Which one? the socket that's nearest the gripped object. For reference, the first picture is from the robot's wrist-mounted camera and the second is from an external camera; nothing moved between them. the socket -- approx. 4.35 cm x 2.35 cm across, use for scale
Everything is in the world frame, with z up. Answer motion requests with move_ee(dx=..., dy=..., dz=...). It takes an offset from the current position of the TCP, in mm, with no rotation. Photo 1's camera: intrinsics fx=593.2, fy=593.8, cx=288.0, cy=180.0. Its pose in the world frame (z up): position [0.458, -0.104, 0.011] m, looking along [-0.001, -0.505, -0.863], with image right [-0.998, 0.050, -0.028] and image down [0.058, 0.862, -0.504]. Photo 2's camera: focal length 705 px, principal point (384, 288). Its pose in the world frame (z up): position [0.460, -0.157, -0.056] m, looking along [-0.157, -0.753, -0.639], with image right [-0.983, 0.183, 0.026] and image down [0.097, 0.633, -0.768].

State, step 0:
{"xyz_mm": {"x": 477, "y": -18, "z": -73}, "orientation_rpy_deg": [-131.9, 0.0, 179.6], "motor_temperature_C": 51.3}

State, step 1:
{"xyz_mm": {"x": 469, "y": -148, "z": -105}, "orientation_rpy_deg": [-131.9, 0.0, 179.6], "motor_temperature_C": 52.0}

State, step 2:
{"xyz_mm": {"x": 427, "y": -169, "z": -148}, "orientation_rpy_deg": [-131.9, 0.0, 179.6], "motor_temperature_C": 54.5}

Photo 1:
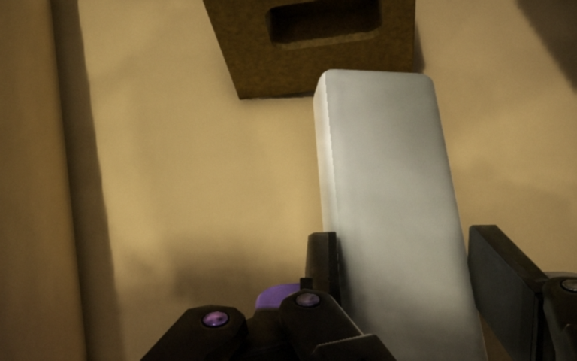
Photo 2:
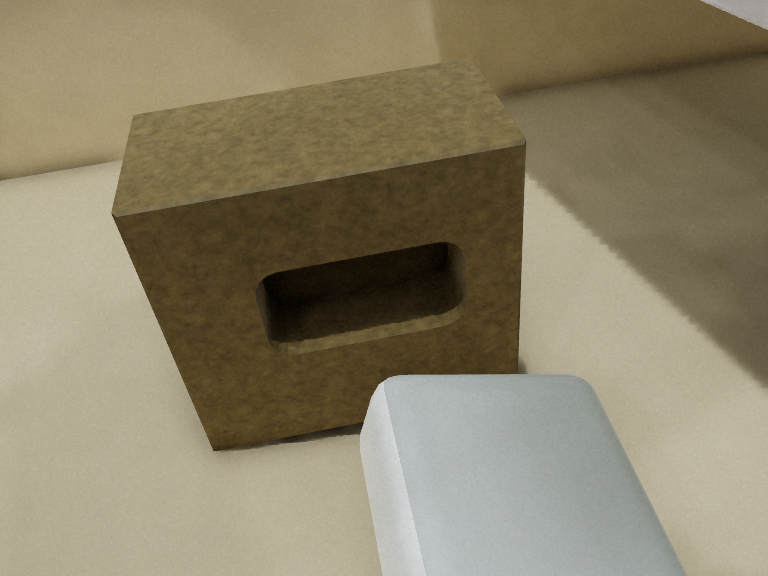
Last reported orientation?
[-131.9, 0.0, 179.6]

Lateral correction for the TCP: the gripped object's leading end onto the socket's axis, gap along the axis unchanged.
move_ee(dx=14, dy=0, dz=-3)
